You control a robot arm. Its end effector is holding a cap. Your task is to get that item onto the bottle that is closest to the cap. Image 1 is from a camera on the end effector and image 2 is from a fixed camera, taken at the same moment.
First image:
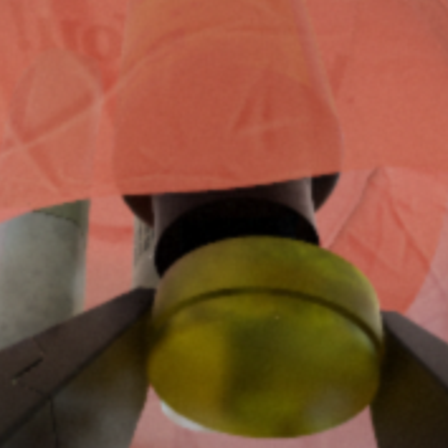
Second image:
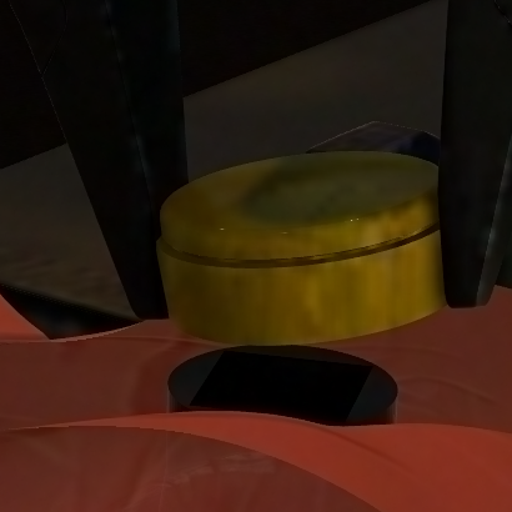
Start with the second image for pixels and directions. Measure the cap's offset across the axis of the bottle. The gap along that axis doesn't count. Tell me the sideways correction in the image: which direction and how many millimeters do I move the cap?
Left, 3.9 mm
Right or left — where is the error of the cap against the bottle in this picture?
Right
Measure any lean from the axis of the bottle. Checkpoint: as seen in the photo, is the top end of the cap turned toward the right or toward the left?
left
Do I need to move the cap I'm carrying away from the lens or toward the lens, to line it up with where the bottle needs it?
I need to move it away from the lens.
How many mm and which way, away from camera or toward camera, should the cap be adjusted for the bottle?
1.0 mm away from the camera.
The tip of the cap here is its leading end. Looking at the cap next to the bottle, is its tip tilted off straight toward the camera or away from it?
Its tip is tilted off toward the camera.
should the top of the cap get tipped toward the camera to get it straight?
yes
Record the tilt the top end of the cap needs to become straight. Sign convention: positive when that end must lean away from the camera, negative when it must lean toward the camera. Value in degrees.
-3°
